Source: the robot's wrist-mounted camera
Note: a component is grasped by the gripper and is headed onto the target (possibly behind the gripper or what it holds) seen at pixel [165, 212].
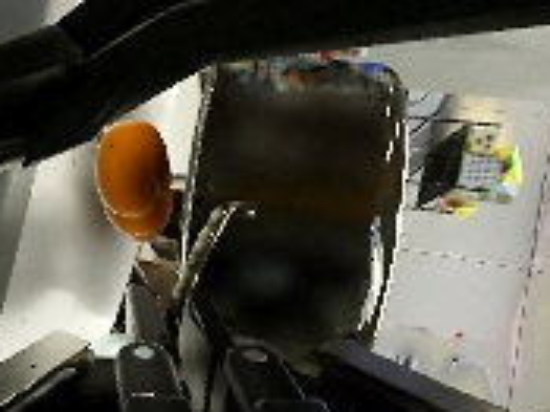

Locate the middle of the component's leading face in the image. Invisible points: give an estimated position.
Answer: (209, 213)
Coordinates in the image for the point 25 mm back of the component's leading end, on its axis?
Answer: (274, 220)
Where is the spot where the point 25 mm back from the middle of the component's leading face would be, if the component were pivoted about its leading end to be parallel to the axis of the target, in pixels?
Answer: (273, 223)
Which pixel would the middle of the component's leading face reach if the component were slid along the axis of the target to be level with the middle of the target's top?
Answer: (167, 207)
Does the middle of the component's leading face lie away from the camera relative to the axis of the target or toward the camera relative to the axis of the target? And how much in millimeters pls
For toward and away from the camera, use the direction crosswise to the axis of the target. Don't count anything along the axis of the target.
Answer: Unclear from this view: somewhere between 11 mm toward and 17 mm away. A closer look or another angle would help.
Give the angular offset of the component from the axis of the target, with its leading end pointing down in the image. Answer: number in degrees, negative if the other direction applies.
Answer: +3
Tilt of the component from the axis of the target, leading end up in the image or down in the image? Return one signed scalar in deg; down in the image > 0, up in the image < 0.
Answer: +3
